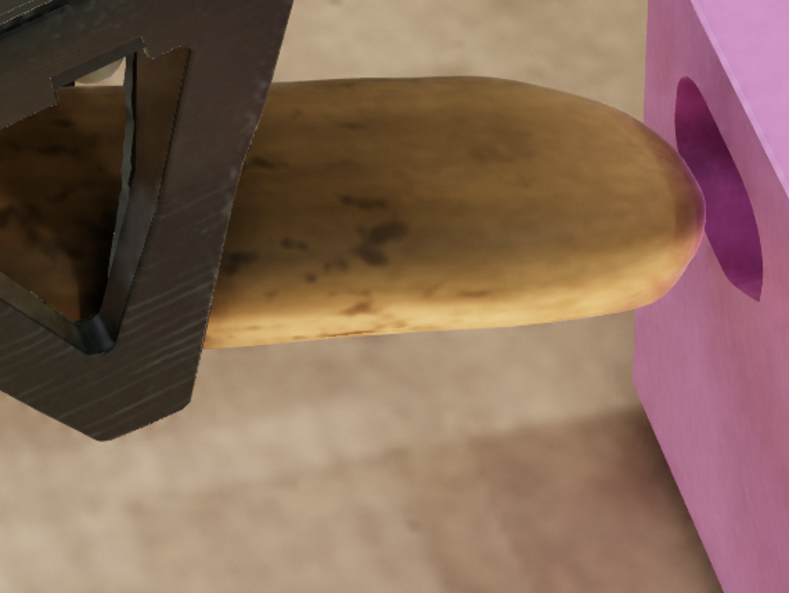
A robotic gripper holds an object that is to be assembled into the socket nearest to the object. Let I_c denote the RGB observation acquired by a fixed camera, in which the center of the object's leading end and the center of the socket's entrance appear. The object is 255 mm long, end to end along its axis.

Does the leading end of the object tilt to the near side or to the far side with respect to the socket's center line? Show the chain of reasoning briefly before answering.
If it were straight, the object would be seen about 75° from end-on
It's seen about 61° from end-on
Its rear end leans 75 - 61 = 14° to the near side, so its leading end points to the far side
=> Far side
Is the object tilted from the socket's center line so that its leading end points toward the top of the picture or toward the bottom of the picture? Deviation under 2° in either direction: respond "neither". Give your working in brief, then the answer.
Leading end at (693, 199)
50 mm back along its center line: (308, 221)
If it were straight, that would be at (287, 280)
The difference has a component of 52.9 px toward the top of the picture
At about 8.66 px/mm, that's 52.9 / 8.66 = 6.1 mm
Its rear end leans asin(6.1 / 50) = 7° that way, so its leading end points toward the bottom of the picture
=> Down
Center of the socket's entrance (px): (717, 194)
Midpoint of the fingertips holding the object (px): (72, 277)
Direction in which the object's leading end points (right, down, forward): [0.91, -0.06, 0.40]
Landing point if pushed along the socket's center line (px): (717, 194)
